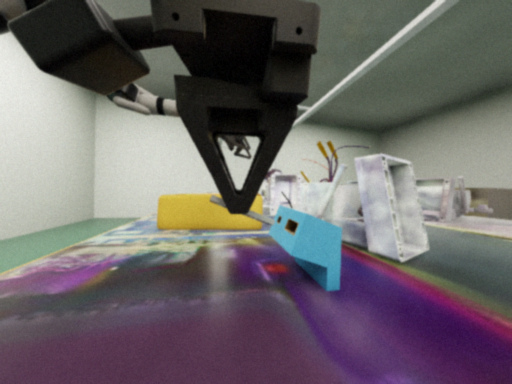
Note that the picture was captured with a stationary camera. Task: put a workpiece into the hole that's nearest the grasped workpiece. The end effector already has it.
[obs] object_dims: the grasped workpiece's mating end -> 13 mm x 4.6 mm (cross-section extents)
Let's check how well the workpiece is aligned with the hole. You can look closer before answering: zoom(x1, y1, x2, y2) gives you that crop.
zoom(220, 190, 320, 290)
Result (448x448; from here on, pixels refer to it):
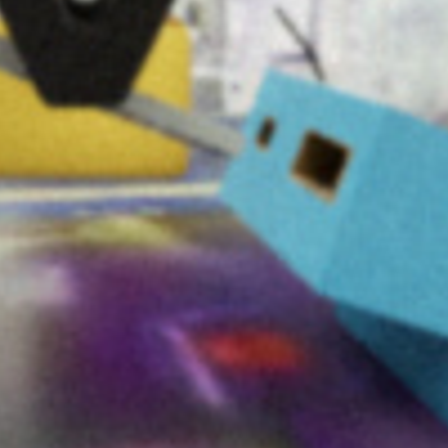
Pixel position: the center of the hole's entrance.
(318,163)
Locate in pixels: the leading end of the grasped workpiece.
(230,146)
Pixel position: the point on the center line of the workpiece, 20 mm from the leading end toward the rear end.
(136,108)
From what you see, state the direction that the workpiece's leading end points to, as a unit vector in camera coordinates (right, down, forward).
[0.90, 0.39, 0.20]
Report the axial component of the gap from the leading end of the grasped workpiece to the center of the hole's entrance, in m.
0.0177
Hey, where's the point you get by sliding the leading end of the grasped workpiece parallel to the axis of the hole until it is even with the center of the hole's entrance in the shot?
(309,176)
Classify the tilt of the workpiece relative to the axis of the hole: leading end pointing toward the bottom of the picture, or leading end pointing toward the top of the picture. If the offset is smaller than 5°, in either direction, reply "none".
none
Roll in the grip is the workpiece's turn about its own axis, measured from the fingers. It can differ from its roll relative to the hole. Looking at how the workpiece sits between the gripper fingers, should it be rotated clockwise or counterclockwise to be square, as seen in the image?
Clockwise
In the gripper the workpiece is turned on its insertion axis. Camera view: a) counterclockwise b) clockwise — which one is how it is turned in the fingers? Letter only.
a
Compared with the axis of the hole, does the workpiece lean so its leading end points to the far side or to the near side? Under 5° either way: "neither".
neither
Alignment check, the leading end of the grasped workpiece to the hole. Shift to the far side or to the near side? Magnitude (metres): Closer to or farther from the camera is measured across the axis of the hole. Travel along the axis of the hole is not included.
0.0018 m to the near side
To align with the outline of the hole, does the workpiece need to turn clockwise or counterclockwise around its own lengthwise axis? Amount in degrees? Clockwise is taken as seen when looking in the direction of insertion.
Unclear from this view: somewhere between 38° clockwise and 7° clockwise. A closer look or another angle would help.
